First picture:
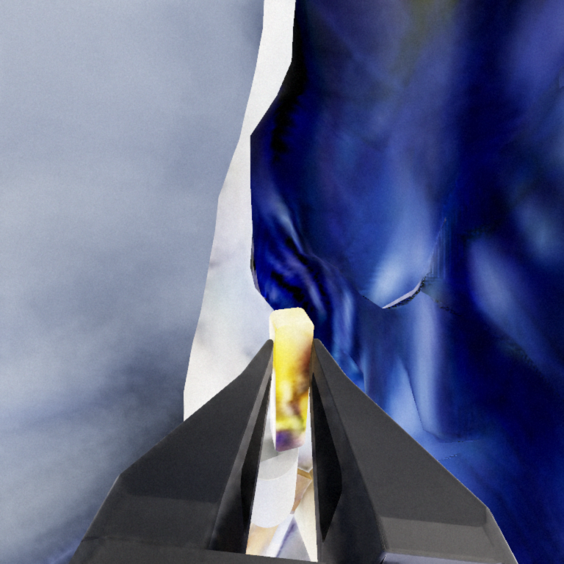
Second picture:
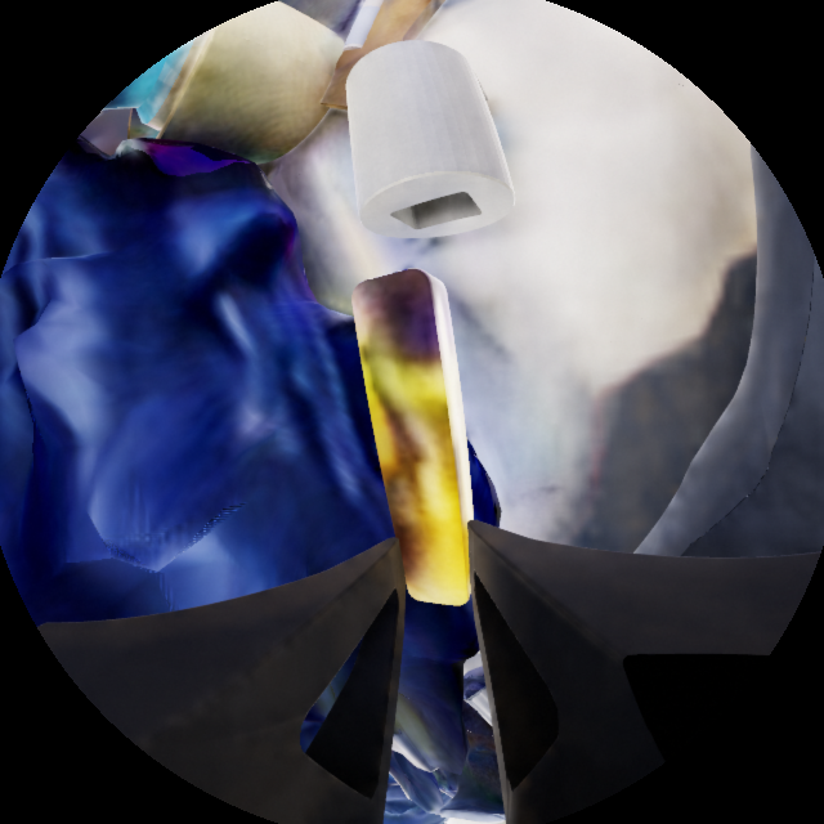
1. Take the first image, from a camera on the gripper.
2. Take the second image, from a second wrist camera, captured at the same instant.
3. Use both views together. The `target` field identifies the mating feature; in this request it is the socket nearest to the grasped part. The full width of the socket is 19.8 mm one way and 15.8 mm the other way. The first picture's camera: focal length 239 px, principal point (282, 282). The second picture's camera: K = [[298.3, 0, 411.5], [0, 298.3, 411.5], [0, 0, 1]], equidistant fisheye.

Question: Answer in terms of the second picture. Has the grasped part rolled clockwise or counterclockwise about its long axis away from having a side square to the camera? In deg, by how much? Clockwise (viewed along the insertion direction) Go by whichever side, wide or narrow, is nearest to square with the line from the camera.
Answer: counterclockwise, 21°
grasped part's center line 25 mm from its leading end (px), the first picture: (288, 409)
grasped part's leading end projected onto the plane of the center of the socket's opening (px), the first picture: (286, 458)
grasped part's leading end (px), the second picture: (398, 278)
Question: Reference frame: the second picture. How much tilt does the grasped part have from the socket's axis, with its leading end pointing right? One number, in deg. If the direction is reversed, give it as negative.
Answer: -1
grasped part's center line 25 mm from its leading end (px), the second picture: (415, 388)
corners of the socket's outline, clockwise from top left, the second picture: (387, 214), (466, 190), (483, 214), (416, 230)
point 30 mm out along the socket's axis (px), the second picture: (455, 325)
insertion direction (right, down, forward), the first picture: [-0.03, 0.92, 0.38]
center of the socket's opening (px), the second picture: (438, 212)
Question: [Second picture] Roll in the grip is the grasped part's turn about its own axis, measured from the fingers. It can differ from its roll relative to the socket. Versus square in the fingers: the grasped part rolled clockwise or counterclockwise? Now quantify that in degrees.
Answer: counterclockwise, 17°
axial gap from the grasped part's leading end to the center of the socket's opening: 18.0 mm
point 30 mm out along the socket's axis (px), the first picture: (269, 412)
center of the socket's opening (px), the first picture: (268, 445)
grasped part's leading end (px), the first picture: (287, 438)
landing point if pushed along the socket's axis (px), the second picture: (388, 207)
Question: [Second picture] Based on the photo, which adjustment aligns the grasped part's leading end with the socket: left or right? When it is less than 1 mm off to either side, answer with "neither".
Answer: right
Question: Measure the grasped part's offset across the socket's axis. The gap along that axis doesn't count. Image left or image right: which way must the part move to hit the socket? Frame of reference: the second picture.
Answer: Image right
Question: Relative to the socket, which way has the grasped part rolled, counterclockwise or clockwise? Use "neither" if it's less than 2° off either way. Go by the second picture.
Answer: clockwise
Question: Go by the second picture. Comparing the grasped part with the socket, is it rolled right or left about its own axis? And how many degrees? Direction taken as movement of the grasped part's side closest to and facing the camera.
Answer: right, 7°
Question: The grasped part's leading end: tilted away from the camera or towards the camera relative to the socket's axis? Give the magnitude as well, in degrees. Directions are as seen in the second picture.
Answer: away, 1°
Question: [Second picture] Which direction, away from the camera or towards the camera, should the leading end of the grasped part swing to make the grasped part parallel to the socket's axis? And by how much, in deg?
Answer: towards, 1°
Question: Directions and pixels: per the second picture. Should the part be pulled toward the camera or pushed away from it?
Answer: pushed
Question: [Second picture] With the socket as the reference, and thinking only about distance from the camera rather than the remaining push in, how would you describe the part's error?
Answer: Closer to the camera than the target
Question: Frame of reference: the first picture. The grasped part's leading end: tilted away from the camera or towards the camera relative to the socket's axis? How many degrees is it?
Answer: away, 1°
